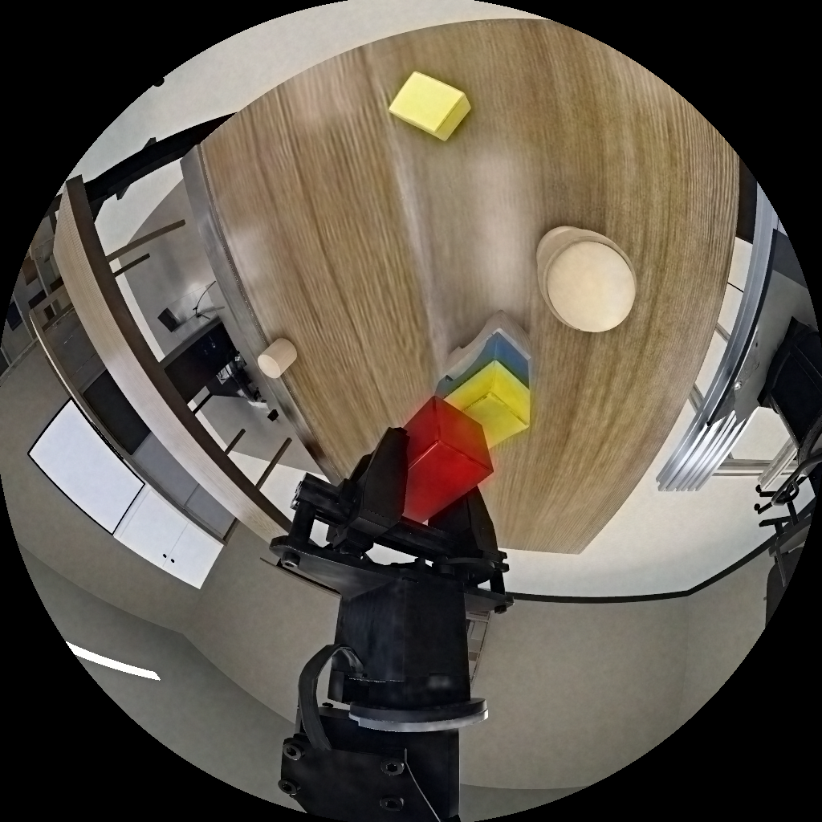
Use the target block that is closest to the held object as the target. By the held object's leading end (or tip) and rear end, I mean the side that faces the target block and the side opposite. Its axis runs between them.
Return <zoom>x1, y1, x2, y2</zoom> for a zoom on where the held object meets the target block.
<zoom>300, 270, 620, 590</zoom>
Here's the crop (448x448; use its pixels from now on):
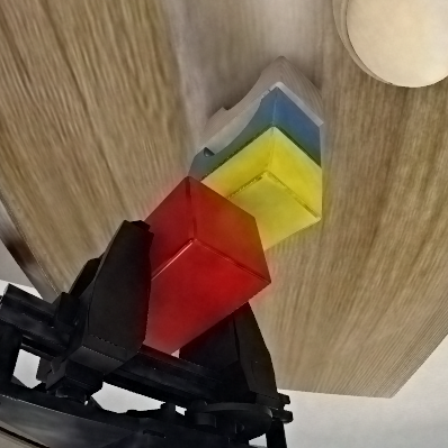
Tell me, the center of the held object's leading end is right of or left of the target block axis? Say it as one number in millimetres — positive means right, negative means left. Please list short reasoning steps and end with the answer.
Leading end at [168, 249], target block at [236, 233]
Gap along the axis ≈ 14.0 mm
Pushed straight on, it lands at [178, 222]
Its miss has a component of 59.2 px left
Scale that way ≈ 2.6 px/mm
Offset = 59.2 / 2.6 = 22.8 mm
Final answer: -22.8
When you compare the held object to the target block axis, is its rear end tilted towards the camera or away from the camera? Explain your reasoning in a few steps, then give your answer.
If it were straight, the held object would be seen about 54° from end-on
It's seen about 44° from end-on
Its rear end leans 54 - 44 = 10° towards the camera, so its leading end points away from the camera
Final answer: towards
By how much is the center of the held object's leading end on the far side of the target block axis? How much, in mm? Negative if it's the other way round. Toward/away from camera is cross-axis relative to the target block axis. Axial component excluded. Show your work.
Leading end at [168, 249], target block at [236, 233]
Gap along the axis ≈ 14.0 mm
Pushed straight on, it lands at [178, 222]
Its miss has a component of 5.3 px away from the camera
Scale that way ≈ 1.7 px/mm
Offset = 5.3 / 1.7 = 3.1 mm
Final answer: 3.1
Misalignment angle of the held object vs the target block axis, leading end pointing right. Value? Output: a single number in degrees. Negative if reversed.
-15
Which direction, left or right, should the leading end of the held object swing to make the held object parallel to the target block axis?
right
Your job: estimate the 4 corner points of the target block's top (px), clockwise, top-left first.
[160, 242], [266, 169], [324, 220], [213, 278]
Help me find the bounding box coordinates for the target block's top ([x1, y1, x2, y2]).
[160, 169, 324, 278]
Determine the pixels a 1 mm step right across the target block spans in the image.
2.6
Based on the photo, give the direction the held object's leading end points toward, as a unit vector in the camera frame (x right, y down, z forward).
[0.02, -0.59, 0.81]
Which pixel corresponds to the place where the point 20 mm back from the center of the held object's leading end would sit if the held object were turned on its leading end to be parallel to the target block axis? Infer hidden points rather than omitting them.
[151, 294]
